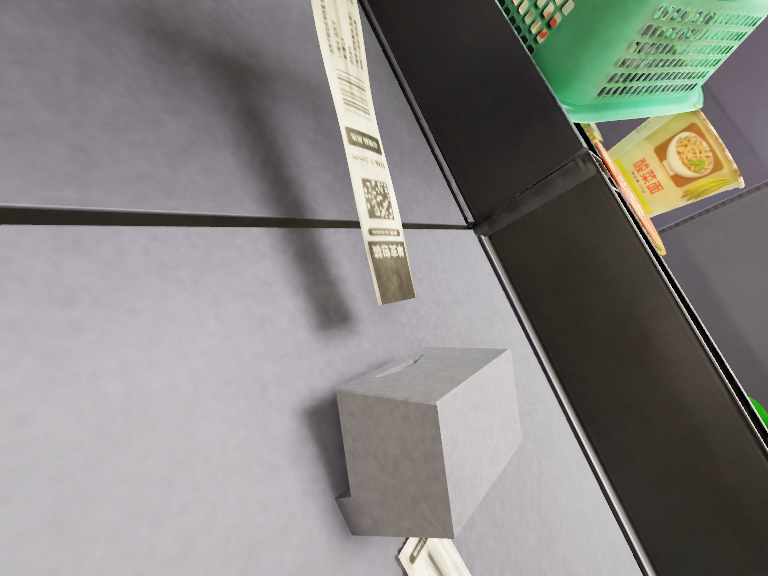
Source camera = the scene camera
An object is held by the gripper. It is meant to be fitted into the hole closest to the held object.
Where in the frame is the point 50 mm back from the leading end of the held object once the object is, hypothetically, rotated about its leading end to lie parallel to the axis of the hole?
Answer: (383, 176)

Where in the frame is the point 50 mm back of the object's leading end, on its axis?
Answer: (375, 180)

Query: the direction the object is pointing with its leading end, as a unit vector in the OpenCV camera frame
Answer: [0.20, 0.98, -0.04]

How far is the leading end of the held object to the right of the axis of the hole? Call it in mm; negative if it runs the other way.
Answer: 1.3

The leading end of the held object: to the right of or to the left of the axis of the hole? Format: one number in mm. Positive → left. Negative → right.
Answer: -1.3

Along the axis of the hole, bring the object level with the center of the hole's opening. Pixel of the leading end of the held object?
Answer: (408, 362)

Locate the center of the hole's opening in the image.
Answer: (405, 365)

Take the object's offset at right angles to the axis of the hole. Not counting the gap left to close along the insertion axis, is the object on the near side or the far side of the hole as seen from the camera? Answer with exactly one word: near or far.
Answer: far

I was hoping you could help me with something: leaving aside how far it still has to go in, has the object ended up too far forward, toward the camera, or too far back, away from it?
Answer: back

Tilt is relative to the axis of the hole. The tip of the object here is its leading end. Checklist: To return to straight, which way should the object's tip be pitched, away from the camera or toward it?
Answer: The tip should be pitched 5° away from the camera.

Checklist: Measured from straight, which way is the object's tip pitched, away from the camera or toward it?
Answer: The tip is pitched 5° toward the camera.

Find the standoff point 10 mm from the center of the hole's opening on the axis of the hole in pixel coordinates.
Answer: (402, 340)
